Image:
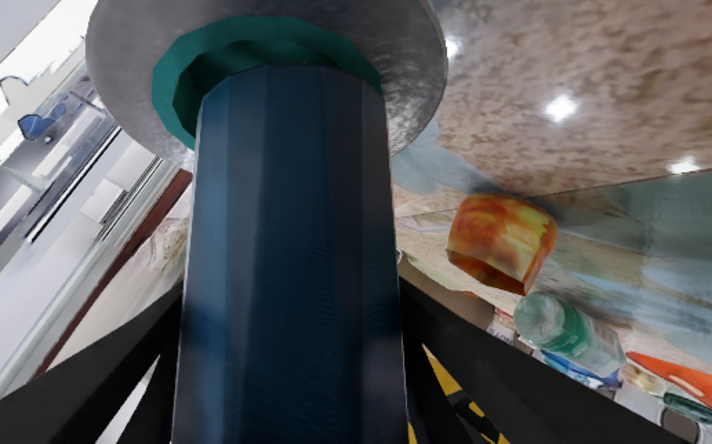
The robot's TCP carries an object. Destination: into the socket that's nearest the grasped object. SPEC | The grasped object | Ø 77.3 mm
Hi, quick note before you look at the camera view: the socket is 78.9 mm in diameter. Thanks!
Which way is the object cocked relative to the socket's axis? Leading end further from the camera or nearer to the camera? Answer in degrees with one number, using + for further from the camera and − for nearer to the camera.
-4
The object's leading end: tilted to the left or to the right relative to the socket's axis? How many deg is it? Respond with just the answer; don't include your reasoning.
0°
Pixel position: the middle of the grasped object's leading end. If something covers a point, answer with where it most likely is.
[291, 128]
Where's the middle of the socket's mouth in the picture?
[267, 118]
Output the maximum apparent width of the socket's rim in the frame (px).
189
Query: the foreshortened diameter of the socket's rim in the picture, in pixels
124
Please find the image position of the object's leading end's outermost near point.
[299, 58]
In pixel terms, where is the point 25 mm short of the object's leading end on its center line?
[291, 181]
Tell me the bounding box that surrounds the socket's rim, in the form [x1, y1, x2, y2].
[172, 40, 360, 164]
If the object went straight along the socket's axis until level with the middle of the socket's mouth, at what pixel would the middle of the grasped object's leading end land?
[291, 120]
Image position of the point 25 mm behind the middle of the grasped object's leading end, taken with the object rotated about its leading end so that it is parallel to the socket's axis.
[291, 179]
